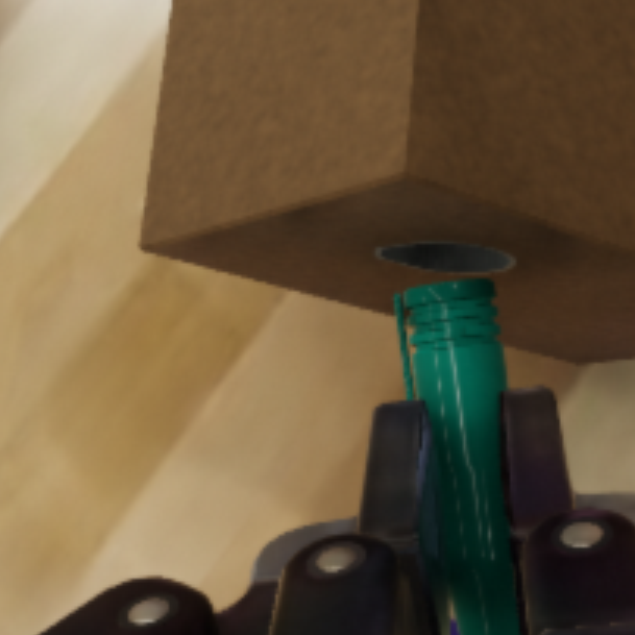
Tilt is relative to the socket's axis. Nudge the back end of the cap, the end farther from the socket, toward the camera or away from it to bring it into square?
Toward the camera

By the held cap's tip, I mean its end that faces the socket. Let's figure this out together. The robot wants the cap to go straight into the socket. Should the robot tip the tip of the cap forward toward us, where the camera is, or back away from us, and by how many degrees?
Back away from us, 9 degrees.

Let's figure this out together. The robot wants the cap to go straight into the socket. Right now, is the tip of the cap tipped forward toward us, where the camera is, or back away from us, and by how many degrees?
Forward toward us, 9 degrees.

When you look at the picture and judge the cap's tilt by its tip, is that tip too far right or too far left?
The tip is too far left.
